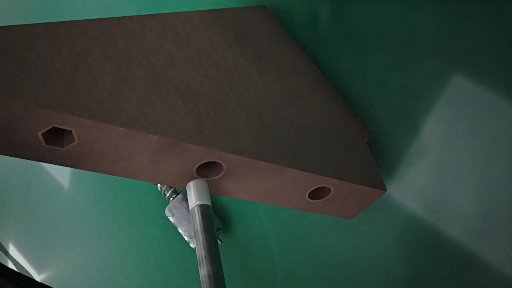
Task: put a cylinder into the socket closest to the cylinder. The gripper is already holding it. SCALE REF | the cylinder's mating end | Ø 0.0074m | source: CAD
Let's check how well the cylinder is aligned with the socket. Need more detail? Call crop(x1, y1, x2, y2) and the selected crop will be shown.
crop(130, 130, 260, 260)
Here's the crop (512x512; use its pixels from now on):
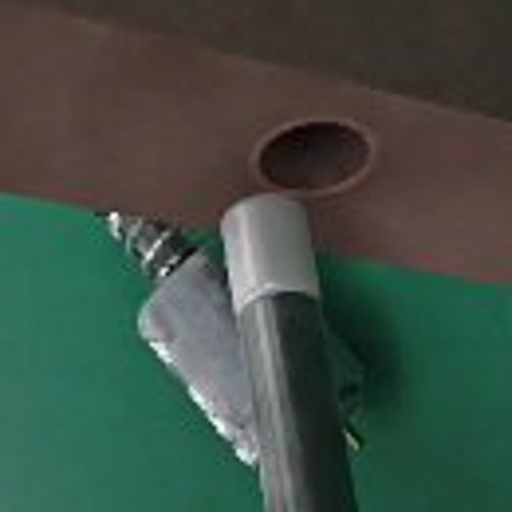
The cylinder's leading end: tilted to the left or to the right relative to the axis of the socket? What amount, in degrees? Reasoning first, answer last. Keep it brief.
Leading end at (262, 212)
20 mm back along its center line: (297, 417)
If it were straight, that would be at (291, 411)
The difference has a component of 5.1 px to the right
At about 12.41 px/mm, that's 5.1 / 12.41 = 0.4 mm
Its back end leans asin(0.4 / 20) = 1° that way, so its leading end points to the left
Answer: 1 degree left
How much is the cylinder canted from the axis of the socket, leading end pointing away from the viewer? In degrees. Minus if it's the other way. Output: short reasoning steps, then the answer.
If it were straight, the cylinder would be seen about 55° from end-on
It's seen about 58° from end-on
Its back end leans 58 - 55 = 3° away from the viewer, so its leading end points toward the viewer
Answer: -3
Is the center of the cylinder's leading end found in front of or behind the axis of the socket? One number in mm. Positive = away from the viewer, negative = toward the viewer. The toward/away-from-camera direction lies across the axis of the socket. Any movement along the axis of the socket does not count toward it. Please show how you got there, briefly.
Leading end at (262, 212), socket at (314, 157)
Gap along the axis ≈ 2.6 mm
Pushed straight in, it lands at (259, 188)
Its miss has a component of 21.8 px away from the viewer
Scale that way ≈ 6.75 px/mm
Offset = 21.8 / 6.75 = 3.2 mm
Answer: 3.2
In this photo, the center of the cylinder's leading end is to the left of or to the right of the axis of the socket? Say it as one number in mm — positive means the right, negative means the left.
-5.2
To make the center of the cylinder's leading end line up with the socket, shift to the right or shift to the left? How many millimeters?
5.2 mm right
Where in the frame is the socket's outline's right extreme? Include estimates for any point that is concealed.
(368, 148)
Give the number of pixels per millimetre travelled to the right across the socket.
11.5
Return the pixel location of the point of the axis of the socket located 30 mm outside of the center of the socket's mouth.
(365, 462)
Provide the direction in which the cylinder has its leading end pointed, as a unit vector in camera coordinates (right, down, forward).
[-0.21, -0.79, 0.58]
